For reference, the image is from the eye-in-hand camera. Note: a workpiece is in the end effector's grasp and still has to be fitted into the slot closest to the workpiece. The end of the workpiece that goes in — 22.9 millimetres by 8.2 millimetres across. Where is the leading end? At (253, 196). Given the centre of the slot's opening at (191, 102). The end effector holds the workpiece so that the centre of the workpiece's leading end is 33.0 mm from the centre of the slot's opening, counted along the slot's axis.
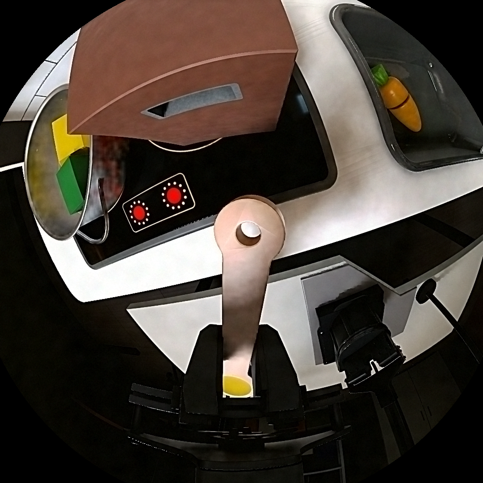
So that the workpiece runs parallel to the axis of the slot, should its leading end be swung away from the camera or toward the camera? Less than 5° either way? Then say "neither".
neither

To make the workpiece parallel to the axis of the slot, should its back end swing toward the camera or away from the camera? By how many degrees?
2.0° toward

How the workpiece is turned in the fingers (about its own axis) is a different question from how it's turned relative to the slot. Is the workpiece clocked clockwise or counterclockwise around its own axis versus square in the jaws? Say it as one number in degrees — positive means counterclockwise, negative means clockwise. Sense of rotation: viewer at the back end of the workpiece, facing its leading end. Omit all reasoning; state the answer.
14.0

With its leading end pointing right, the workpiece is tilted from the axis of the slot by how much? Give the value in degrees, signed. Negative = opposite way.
10.7

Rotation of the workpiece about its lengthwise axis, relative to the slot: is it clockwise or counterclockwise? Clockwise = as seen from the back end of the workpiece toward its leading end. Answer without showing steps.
Counterclockwise

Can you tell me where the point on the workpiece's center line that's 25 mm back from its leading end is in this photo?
(246, 266)

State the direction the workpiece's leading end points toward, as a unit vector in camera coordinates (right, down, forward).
[0.07, -0.92, -0.39]

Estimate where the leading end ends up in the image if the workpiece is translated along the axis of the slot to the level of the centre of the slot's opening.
(239, 95)
